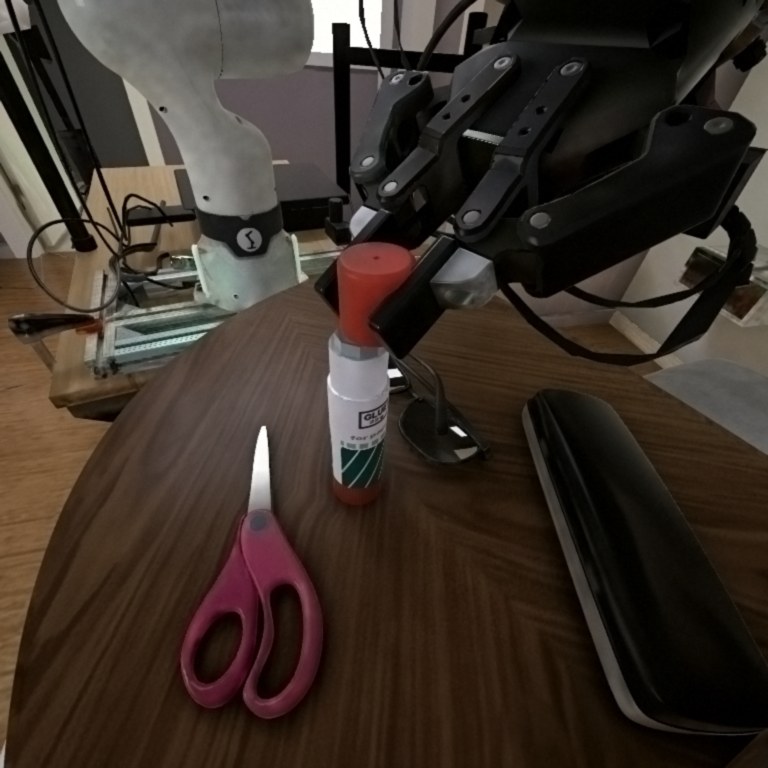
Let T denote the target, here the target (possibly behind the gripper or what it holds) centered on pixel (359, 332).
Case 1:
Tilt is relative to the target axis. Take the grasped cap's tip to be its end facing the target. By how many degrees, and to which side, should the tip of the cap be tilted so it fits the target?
2° to the left

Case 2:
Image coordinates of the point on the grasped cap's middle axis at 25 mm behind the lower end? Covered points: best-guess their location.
(377, 262)

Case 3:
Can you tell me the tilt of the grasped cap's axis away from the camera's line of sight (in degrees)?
55°

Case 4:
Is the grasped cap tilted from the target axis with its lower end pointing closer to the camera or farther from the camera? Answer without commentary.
farther

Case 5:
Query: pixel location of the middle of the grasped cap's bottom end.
(376, 325)

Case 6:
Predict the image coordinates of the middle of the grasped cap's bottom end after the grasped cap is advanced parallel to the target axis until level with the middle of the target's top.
(375, 333)

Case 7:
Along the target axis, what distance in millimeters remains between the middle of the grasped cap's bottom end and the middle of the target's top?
3.4 mm

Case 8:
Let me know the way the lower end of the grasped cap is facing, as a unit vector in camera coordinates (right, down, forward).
[-0.03, 0.72, 0.70]
